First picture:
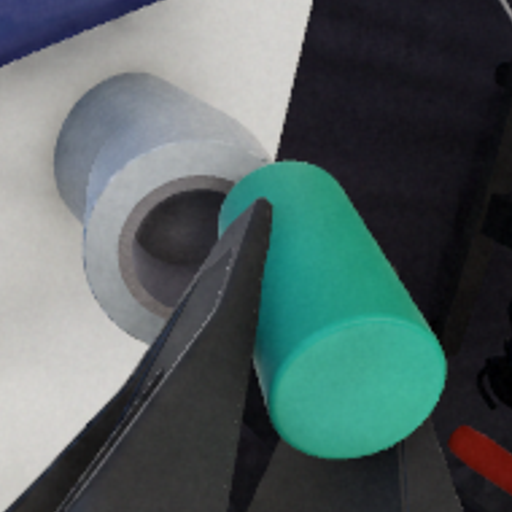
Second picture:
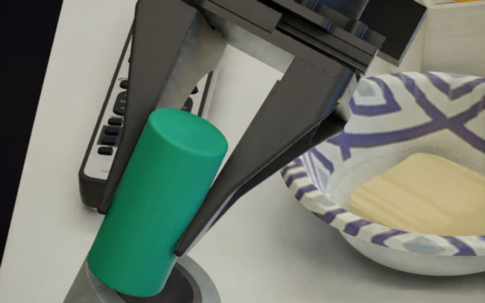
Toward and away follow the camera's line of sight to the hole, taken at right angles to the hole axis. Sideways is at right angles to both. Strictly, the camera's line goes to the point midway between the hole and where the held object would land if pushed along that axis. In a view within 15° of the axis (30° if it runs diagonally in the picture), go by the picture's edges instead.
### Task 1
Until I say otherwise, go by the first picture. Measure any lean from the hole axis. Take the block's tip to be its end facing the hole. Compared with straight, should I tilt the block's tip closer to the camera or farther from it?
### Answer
Farther from the camera.
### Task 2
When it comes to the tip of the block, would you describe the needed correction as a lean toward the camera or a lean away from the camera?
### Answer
Away
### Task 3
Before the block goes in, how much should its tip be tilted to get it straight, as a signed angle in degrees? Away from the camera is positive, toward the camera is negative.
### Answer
+6.9°
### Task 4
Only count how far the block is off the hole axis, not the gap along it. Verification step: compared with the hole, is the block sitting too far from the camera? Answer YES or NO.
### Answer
NO
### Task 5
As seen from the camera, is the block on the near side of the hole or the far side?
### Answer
near
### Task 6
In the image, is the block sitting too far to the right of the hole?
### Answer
Yes
